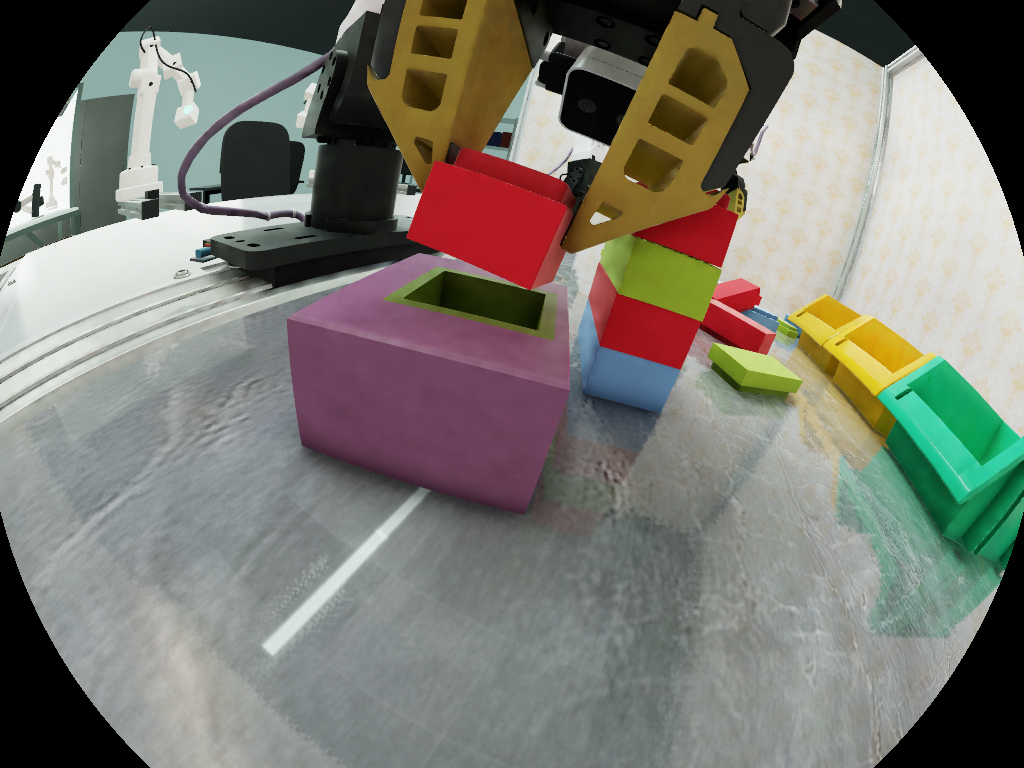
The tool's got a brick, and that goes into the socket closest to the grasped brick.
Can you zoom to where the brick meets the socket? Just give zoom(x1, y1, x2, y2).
zoom(320, 170, 560, 410)
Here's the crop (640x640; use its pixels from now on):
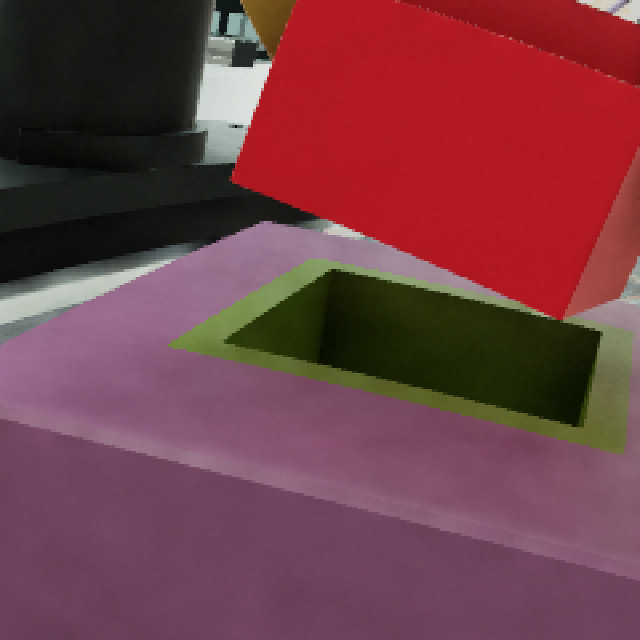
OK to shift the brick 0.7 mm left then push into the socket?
Not yet. That move goes the wrong way. Swing the brick's upper end 10 deg left and 4 deg closer to the camera, pivoting on its bottom. Turn it 9 deg counterclockwise, as seen from its upper end. Shift the brick 0.7 mm right. Then push it straight in.
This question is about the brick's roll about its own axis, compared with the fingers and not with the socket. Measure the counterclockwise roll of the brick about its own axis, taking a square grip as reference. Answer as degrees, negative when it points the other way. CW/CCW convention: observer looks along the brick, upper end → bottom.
-6
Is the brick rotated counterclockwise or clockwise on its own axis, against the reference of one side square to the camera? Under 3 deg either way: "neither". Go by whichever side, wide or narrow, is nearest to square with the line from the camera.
clockwise
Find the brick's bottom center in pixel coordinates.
[446, 242]
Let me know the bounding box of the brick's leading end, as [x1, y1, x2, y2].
[227, 181, 620, 322]
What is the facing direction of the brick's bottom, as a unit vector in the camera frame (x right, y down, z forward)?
[-0.38, 0.83, 0.40]
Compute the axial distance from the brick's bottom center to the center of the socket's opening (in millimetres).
9.3 mm
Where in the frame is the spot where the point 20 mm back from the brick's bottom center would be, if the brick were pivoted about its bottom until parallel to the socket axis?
[489, 39]
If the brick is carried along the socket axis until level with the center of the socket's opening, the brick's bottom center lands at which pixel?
[428, 332]
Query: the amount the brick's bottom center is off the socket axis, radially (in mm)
0.8 mm
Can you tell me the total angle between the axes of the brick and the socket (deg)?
11 deg
